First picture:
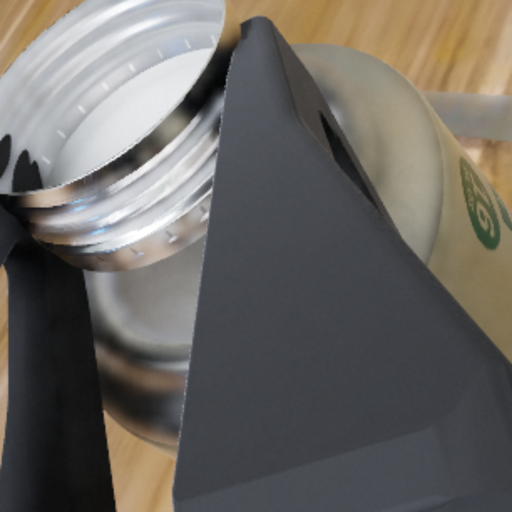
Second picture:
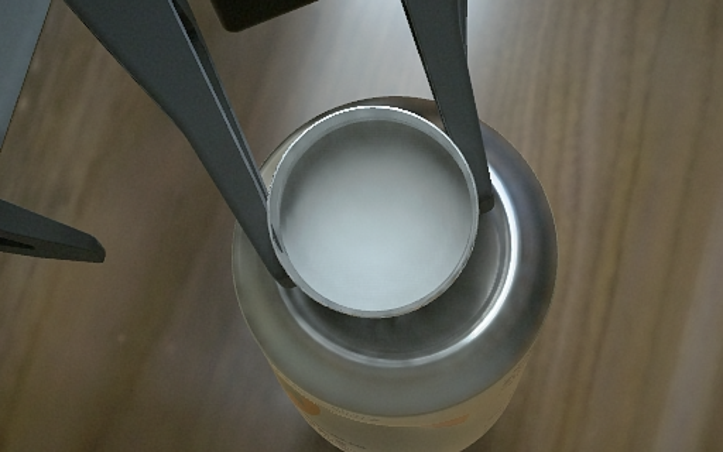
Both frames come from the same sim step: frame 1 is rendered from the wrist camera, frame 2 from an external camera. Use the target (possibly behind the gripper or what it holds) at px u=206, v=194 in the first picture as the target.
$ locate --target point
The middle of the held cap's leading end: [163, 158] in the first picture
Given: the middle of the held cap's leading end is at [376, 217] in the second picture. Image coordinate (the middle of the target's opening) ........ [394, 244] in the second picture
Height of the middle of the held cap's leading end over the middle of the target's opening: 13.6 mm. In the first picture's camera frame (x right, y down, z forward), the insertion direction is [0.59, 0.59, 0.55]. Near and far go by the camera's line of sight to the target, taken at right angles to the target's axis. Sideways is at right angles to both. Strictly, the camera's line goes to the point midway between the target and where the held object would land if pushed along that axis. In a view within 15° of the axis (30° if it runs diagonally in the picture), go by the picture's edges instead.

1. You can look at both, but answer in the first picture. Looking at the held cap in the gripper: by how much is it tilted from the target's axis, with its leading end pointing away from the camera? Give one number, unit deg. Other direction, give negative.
-3.7
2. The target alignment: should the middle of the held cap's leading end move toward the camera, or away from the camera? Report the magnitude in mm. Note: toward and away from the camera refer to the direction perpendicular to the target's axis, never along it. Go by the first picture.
4 mm away
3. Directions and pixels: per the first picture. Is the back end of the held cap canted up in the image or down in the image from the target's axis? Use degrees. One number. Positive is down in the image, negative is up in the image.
-7.5
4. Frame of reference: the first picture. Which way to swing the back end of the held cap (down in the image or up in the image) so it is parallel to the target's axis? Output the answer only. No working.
down
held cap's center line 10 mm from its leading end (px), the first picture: [122, 109]
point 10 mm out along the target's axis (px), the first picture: [166, 159]
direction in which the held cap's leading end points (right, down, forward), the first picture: [0.53, 0.70, 0.48]
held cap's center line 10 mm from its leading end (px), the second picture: [374, 213]
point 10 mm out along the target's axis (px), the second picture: [393, 234]
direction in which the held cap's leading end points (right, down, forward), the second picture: [0.06, 0.07, 1.00]
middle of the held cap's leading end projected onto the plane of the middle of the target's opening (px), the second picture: [378, 232]
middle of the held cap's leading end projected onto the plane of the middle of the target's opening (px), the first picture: [220, 208]
